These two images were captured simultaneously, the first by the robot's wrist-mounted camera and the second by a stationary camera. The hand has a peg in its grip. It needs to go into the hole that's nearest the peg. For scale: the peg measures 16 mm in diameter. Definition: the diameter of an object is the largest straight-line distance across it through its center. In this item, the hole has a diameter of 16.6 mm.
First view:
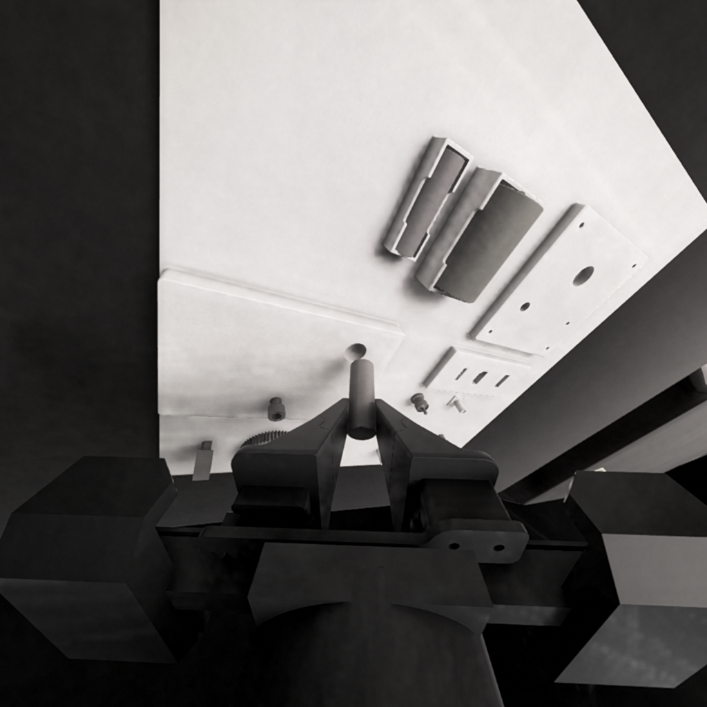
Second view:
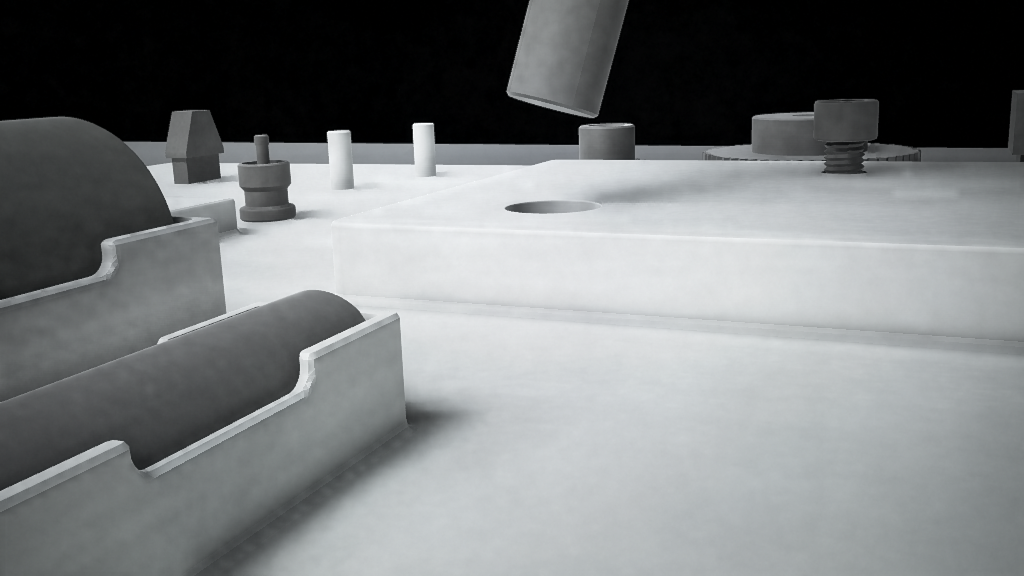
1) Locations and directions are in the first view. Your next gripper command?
Tilt the peg's rear end 17° to the right, pivoting on its leading end. Move the peg 0.7 mm to the left and 2.3 mm away from the viewer. Then push it straight in.
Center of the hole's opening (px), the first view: (355, 352)
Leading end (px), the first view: (362, 366)
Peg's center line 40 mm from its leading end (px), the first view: (361, 419)
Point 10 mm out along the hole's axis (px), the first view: (359, 361)
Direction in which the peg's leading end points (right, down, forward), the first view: [0.03, -0.72, 0.69]
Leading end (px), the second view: (551, 106)
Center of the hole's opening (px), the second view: (553, 206)
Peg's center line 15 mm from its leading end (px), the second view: (574, 18)
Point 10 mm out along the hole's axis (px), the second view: (551, 148)
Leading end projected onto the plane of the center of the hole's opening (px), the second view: (553, 208)
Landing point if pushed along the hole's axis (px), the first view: (355, 349)
